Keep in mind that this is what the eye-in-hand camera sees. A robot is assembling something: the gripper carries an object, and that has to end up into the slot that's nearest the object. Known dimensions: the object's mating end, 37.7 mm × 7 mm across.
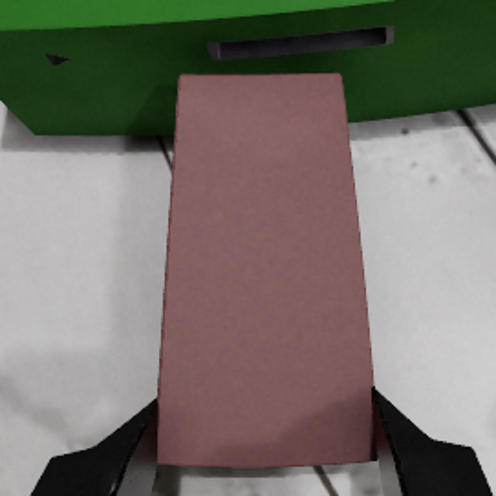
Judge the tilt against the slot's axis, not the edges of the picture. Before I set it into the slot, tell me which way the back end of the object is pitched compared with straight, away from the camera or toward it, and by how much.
Away from the camera by 4°

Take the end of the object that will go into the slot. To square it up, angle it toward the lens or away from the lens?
Away from the lens

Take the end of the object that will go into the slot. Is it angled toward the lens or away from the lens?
Toward the lens

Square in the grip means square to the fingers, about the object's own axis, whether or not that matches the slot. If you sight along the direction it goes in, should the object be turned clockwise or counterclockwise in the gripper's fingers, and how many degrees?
Counterclockwise, 7 degrees

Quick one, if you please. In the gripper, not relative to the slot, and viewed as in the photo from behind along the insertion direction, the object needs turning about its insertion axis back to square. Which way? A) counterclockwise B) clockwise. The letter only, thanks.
A

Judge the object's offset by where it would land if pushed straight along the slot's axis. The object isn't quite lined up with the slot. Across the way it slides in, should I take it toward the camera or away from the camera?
toward

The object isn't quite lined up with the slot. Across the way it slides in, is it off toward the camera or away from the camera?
away

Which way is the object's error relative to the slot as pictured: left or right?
Left

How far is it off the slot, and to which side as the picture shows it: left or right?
9 mm to the left

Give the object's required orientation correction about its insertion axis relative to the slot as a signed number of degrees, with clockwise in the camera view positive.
-12°
